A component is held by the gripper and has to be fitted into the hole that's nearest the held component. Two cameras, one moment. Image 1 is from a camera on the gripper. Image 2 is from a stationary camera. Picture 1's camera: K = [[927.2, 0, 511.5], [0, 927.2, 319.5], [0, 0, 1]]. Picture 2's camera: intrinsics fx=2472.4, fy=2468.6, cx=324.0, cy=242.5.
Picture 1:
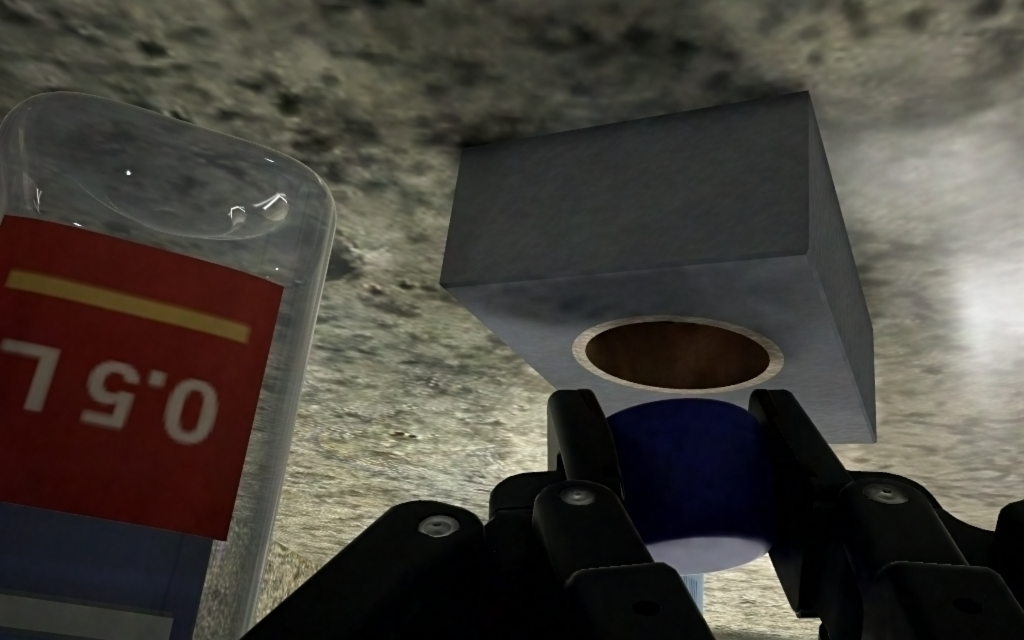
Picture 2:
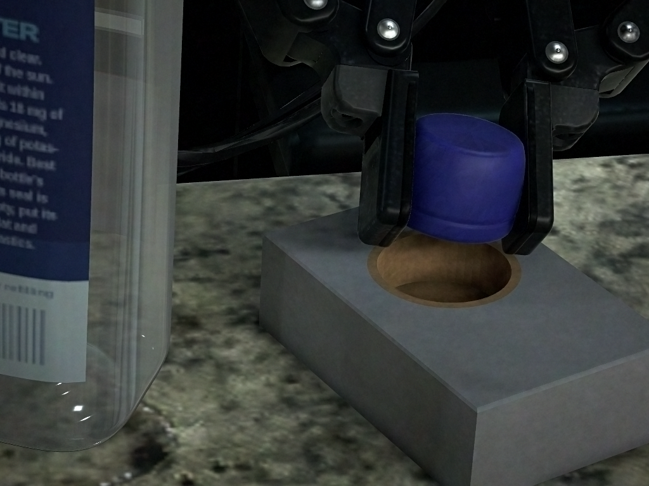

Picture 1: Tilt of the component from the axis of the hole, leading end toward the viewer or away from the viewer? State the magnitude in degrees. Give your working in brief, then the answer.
If it were straight, the component would be seen about 73° from end-on
It's seen about 69° from end-on
Its back end leans 73 - 69 = 4° toward the viewer, so its leading end points away from the viewer
Answer: away, 4°
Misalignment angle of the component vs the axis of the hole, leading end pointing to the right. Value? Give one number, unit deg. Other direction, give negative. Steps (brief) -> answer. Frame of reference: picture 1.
Leading end at (671, 428)
20 mm back along its center line: (684, 541)
If it were straight, that would be at (665, 543)
The difference has a component of 19.1 px to the right
At about 6.12 px/mm, that's 19.1 / 6.12 = 3.1 mm
Its back end leans asin(3.1 / 20) = 9° that way, so its leading end points to the left
Answer: -9
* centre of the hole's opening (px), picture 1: (675, 358)
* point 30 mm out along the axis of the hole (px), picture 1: (666, 523)
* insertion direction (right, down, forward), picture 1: [0.12, -0.91, 0.39]
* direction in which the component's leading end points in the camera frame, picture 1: [-0.02, -0.88, 0.47]
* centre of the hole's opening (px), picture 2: (444, 267)
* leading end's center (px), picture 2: (448, 220)
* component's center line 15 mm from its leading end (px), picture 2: (461, 163)
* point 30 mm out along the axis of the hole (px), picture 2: (453, 158)
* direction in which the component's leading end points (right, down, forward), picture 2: [-0.18, 0.90, 0.40]
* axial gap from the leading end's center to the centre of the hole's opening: 13.2 mm
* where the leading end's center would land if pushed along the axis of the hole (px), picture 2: (444, 267)
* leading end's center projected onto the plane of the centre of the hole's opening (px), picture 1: (675, 358)
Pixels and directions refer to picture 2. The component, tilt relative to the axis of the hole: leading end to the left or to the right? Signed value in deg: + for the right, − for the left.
-7
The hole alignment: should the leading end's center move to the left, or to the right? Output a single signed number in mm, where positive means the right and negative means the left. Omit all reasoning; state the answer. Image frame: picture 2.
-0.1
